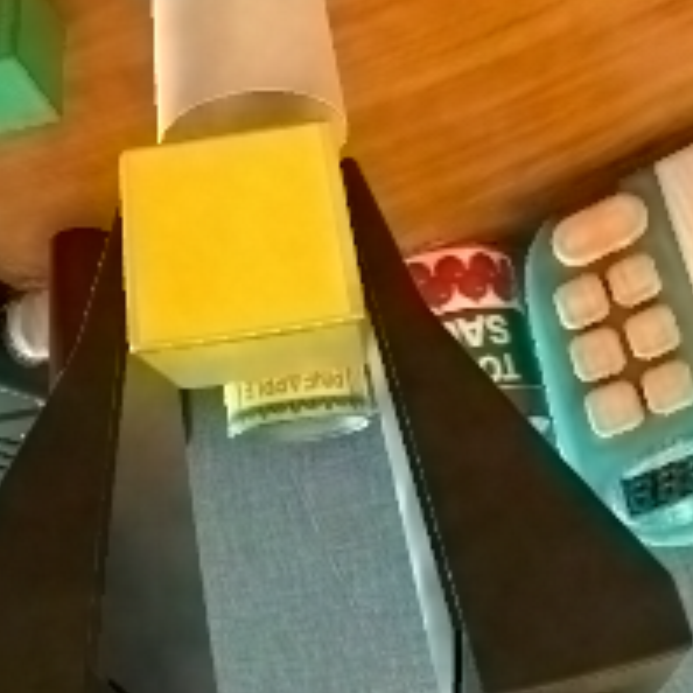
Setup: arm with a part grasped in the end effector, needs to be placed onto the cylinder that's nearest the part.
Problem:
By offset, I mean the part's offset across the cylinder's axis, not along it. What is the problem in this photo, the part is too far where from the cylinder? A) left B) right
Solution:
A
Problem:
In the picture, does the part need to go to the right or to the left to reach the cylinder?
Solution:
It needs to go to the right.
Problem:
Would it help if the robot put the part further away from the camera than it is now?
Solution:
Yes
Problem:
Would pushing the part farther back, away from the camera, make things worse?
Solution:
No
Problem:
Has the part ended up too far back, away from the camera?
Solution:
No
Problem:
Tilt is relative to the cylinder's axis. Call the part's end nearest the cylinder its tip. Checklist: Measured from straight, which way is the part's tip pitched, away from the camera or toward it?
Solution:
The tip is pitched 7° toward the camera.
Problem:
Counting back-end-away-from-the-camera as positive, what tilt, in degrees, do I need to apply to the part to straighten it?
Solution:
-7 degrees
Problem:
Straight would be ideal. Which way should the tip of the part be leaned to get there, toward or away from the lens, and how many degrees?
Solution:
Away from the lens, 7°
